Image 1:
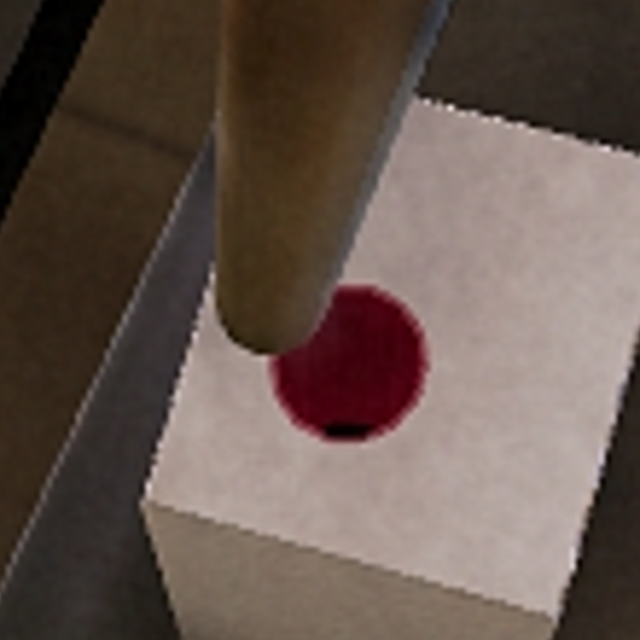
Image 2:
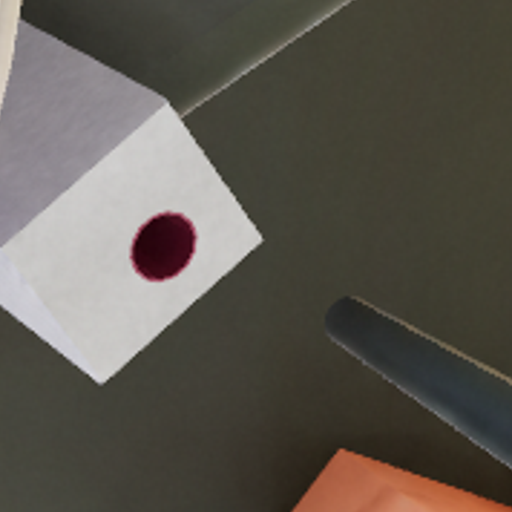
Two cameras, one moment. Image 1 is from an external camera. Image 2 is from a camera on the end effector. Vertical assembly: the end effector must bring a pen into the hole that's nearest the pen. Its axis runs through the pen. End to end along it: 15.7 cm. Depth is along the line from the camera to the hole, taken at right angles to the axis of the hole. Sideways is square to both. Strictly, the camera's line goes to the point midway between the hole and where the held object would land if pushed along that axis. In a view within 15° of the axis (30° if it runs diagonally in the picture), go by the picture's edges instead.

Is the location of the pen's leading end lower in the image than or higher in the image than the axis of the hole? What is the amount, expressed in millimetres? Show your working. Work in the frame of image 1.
Leading end at (270, 305), hole at (348, 363)
Gap along the axis ≈ 23.6 mm
Pushed straight in, it lands at (279, 441)
Its miss has a component of 75.7 px down in the image
Scale that way ≈ 23.73 px/mm
Offset = 75.7 / 23.73 = 3.2 mm
=> Lower, 3.2 mm

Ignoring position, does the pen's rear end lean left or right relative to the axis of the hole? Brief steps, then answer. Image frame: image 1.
Leading end at (270, 305)
20 mm back along its center line: (304, 134)
If it were straight, that would be at (258, 137)
The difference has a component of 46.5 px right
At about 35.59 px/mm, that's 46.5 / 35.59 = 1.3 mm
Its rear end leans asin(1.3 / 20) = 4° that way, so its leading end points left
=> Right

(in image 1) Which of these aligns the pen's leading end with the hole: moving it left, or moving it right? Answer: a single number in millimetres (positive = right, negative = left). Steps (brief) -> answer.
Leading end at (270, 305), hole at (348, 363)
Gap along the axis ≈ 23.6 mm
Pushed straight in, it lands at (279, 441)
Its miss has a component of 71.1 px left
Scale that way ≈ 24.5 px/mm
Offset = 71.1 / 24.5 = 2.9 mm
=> 2.9
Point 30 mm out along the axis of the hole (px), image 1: (354, 159)
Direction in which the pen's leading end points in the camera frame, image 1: [0.08, 0.18, 0.98]
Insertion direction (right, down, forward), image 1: [0.14, 0.18, 0.97]
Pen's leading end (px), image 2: (340, 315)
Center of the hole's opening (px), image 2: (163, 246)
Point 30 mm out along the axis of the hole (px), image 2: (335, 358)
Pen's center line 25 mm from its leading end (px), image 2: (499, 414)
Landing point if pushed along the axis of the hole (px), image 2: (206, 232)
